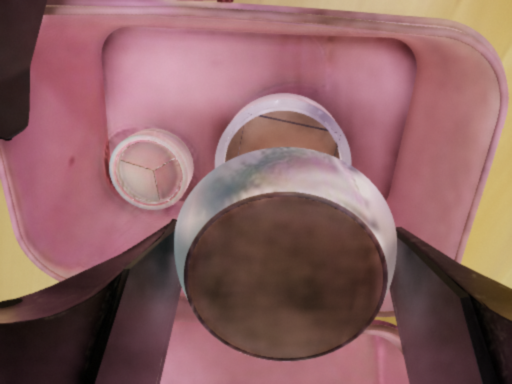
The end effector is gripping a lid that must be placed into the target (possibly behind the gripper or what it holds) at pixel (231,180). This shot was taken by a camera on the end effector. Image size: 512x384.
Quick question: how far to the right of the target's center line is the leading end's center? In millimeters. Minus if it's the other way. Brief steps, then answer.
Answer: Leading end at (283,253), target at (231,180)
Gap along the axis ≈ 23.2 mm
Pushed straight in, it lands at (283,222)
Its miss has a component of 58.7 px to the right
Scale that way ≈ 2.56 px/mm
Offset = 58.7 / 2.56 = 22.9 mm
=> 22.9

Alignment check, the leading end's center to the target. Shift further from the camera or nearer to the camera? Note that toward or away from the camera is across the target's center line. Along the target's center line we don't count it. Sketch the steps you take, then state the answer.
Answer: Leading end at (283,253), target at (231,180)
Gap along the axis ≈ 23.2 mm
Pushed straight in, it lands at (283,222)
Its miss has a component of 32.9 px further from the camera
Scale that way ≈ 2.34 px/mm
Offset = 32.9 / 2.34 = 14.1 mm
=> nearer

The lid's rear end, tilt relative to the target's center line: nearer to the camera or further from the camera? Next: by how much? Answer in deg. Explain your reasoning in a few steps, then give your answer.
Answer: If it were straight, the lid would be seen about 32° from end-on
It's seen about 32° from end-on
Its rear end leans 32 - 32 = 0°
=> 0°

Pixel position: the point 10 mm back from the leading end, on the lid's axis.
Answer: (283,270)

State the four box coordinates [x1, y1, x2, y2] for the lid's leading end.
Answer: [173, 147, 396, 339]

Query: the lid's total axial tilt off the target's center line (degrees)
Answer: 1

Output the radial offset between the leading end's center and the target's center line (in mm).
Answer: 26.9
